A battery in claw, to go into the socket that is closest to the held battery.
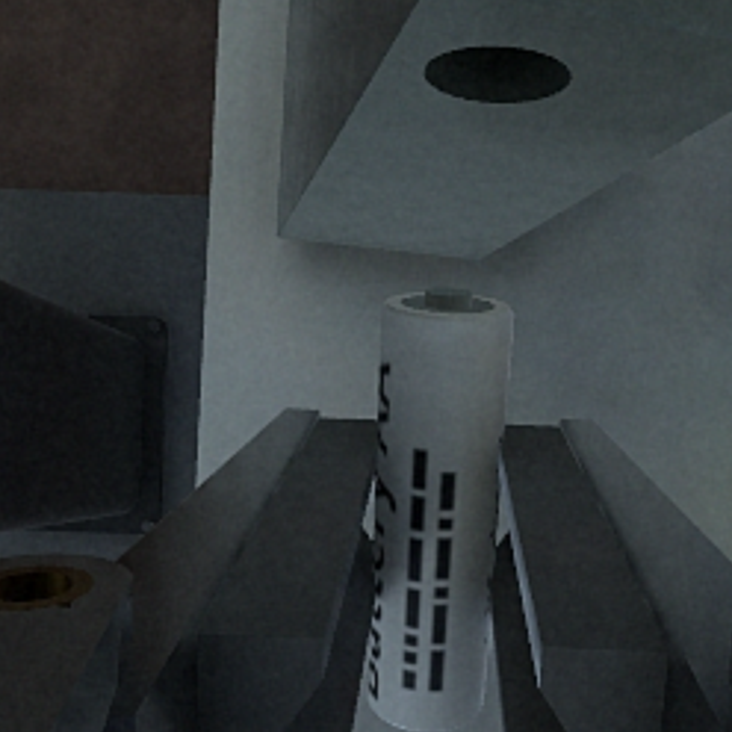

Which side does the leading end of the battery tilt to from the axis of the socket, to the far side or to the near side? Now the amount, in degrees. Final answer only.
20 degrees to the near side
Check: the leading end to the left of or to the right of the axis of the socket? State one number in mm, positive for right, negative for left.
-4
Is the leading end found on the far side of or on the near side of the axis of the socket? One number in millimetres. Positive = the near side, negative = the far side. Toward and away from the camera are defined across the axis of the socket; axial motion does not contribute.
-3
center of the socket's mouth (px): [497, 76]
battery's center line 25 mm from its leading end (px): [436, 511]
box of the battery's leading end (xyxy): [384, 280, 512, 304]
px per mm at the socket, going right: 9.8
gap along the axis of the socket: 22 mm
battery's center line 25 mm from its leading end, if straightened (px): [435, 529]
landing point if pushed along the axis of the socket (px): [459, 86]
